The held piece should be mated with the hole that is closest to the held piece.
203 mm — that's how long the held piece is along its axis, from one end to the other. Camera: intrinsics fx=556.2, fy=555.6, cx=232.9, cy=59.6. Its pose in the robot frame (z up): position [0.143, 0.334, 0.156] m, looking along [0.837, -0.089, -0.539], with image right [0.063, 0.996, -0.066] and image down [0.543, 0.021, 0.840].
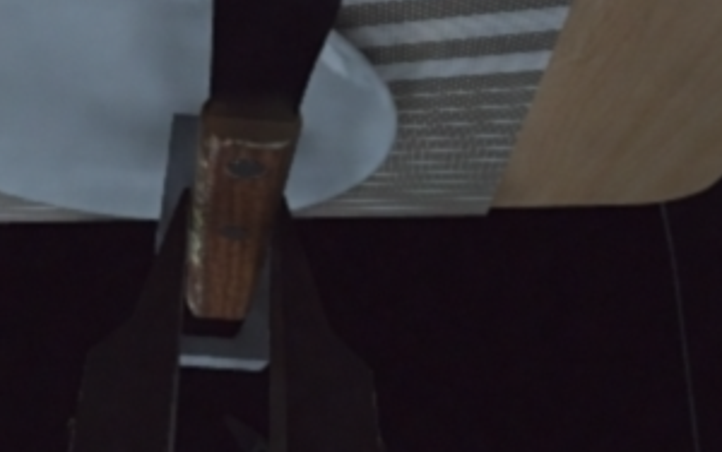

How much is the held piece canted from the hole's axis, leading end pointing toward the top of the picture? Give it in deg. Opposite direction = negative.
-6
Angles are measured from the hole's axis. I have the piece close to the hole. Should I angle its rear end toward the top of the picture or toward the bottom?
Bottom
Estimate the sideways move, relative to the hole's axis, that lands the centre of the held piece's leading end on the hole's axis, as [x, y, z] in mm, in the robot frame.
[-0.4, -3.4, -0.5]
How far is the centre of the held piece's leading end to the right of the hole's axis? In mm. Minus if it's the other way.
+3.3
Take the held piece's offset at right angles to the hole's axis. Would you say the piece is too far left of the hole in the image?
No
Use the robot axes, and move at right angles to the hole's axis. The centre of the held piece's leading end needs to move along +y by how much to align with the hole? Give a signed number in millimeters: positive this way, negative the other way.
-3.4
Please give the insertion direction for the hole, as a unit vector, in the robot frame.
[0.99, -0.11, 0.00]
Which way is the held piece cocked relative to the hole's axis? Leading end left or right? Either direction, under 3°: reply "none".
none
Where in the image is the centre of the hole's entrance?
(208, 307)
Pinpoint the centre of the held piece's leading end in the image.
(220, 297)
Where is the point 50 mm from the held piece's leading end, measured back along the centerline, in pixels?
(231, 232)
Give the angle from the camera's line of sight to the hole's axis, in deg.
9°
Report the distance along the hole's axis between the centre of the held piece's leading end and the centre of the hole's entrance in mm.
Unclear from nearly end-on: probably 17 to 38 mm. A look from the side would help.
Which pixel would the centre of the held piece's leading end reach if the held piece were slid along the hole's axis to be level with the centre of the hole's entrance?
(218, 309)
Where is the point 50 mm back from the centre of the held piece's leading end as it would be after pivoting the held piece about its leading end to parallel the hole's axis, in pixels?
(226, 255)
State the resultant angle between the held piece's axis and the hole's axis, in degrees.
6°
